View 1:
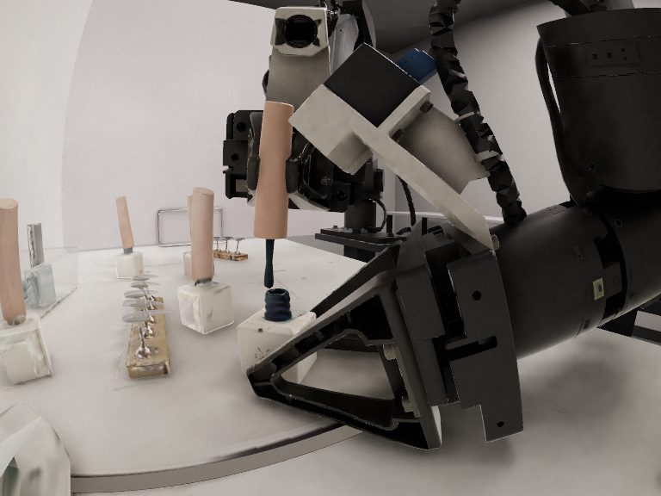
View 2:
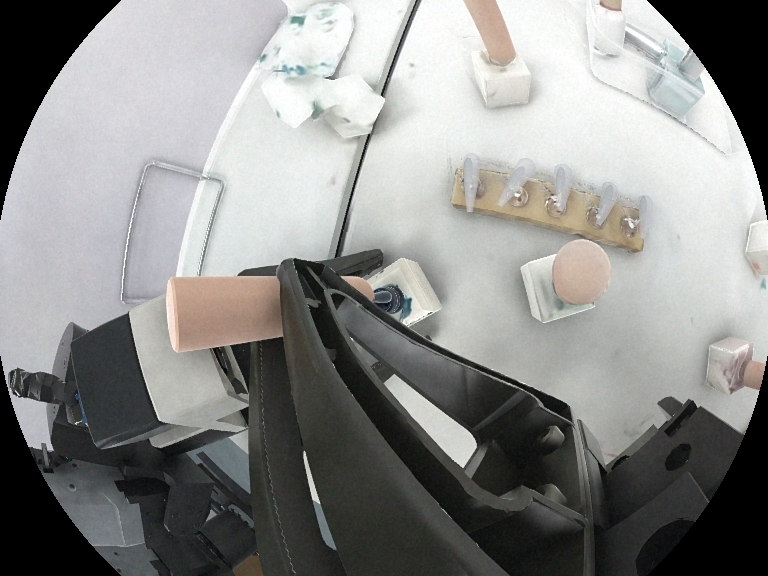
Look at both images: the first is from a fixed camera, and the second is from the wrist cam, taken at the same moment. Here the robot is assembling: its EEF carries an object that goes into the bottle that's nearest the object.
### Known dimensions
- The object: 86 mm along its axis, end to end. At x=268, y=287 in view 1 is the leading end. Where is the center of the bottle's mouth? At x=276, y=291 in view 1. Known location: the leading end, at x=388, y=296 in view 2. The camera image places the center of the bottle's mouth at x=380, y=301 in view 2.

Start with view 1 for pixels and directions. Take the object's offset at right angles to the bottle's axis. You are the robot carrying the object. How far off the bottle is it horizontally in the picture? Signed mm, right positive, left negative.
-3.9 mm
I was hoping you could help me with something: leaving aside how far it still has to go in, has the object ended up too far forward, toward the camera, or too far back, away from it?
back
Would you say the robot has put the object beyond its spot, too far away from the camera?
Yes
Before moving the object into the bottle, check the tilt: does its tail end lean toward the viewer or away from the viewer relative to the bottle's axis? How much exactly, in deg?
toward, 4.4°
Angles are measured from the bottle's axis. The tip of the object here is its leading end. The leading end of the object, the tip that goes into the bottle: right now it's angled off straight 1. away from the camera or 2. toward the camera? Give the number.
1
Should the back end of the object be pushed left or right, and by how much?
Left, 3.4°
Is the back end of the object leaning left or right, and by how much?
Right, 3.4°
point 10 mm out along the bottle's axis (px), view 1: x=276, y=270
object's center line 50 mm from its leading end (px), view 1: x=273, y=180
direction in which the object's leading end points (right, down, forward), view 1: [-0.08, 0.97, 0.21]
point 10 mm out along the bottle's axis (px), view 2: x=370, y=302
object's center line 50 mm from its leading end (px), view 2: x=302, y=304
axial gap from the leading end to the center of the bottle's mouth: 1.3 mm
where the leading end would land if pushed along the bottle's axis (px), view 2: x=389, y=296
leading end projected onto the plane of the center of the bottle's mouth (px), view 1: x=268, y=290
